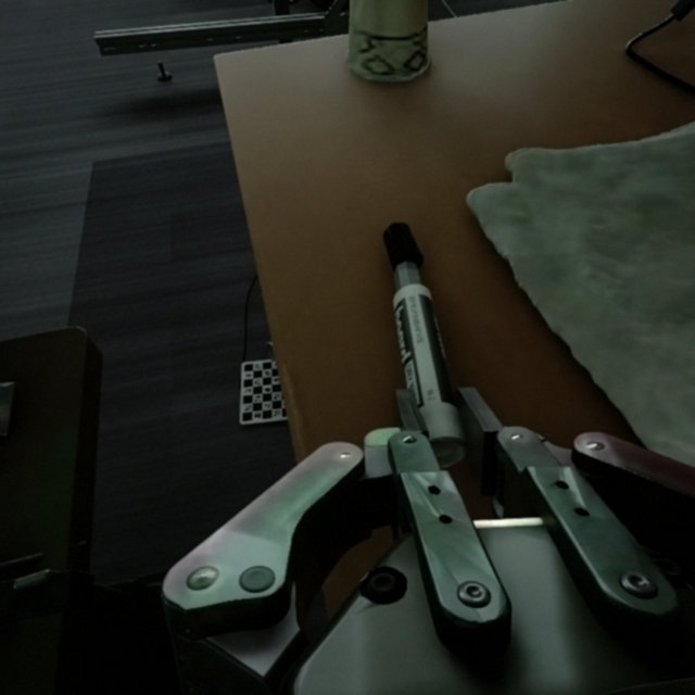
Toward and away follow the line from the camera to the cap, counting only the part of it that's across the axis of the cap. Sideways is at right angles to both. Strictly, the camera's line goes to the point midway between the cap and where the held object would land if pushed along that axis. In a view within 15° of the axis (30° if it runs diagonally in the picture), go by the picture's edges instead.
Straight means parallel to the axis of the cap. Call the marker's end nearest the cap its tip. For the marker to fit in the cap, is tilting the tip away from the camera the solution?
No
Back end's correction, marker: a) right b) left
a
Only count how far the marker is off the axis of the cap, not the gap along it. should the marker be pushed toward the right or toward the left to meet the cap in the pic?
toward the right
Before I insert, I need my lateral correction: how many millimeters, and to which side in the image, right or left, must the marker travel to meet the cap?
2.2 mm, right
